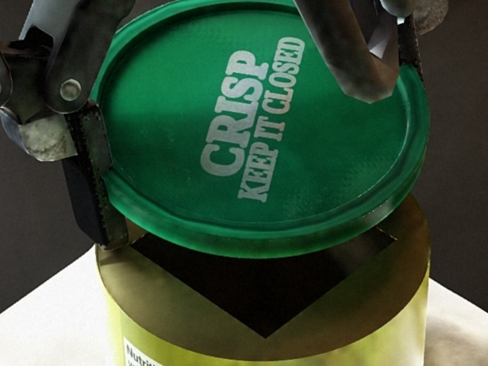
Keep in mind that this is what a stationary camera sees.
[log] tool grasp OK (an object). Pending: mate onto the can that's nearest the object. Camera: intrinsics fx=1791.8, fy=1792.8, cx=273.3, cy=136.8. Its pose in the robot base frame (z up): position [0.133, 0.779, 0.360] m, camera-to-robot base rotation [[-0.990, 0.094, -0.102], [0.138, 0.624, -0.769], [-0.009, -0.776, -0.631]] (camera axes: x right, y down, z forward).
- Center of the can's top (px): [262, 241]
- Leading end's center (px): [252, 126]
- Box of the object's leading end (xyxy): [78, 10, 426, 259]
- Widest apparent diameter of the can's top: 332 px
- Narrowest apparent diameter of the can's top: 225 px
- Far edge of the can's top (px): [260, 135]
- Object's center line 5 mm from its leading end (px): [253, 112]

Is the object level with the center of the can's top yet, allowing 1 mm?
No
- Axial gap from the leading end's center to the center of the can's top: 19.2 mm
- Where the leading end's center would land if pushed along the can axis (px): [253, 184]

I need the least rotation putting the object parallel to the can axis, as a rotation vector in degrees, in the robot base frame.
[7, 2, 0]

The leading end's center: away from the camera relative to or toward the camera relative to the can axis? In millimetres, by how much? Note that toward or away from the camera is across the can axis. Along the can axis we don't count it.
Away, 21.5 mm

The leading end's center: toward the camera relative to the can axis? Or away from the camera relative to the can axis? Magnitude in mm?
Away, 21.5 mm

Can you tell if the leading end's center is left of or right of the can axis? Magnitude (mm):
Left, 1.9 mm

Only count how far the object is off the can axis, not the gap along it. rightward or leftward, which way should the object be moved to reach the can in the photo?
rightward

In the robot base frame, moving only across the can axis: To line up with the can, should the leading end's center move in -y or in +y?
+y

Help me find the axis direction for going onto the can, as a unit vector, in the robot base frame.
[0.00, 0.00, -1.00]

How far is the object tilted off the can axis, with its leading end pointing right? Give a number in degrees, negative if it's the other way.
-3

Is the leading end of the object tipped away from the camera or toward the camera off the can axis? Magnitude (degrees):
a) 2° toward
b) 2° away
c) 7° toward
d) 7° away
d
